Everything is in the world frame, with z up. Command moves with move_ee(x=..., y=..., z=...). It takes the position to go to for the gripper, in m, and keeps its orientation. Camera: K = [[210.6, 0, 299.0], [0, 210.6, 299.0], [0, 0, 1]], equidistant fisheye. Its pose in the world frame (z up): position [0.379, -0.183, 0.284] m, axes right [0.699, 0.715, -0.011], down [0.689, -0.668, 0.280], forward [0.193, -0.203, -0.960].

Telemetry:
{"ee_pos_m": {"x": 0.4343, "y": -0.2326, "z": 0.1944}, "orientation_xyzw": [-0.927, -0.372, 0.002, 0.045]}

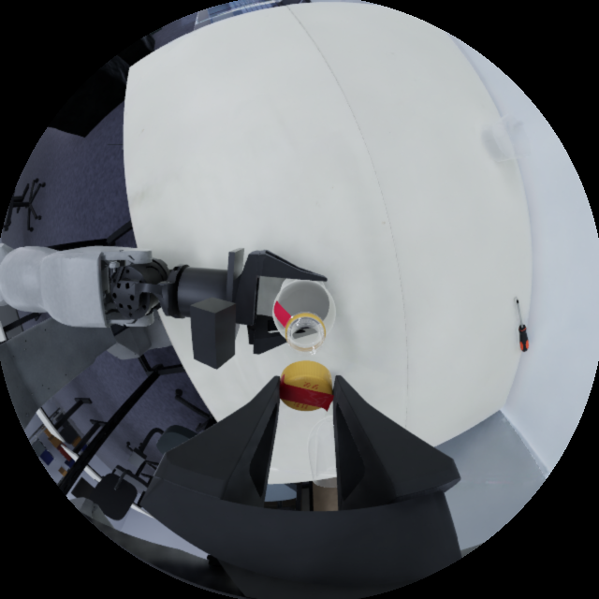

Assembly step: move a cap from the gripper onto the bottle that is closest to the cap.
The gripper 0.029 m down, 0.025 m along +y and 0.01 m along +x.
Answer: move_ee(x=0.4443, y=-0.2076, z=0.1654)
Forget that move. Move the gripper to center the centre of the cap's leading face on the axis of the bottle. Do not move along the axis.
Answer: move_ee(x=0.4285, y=-0.2265, z=0.1944)
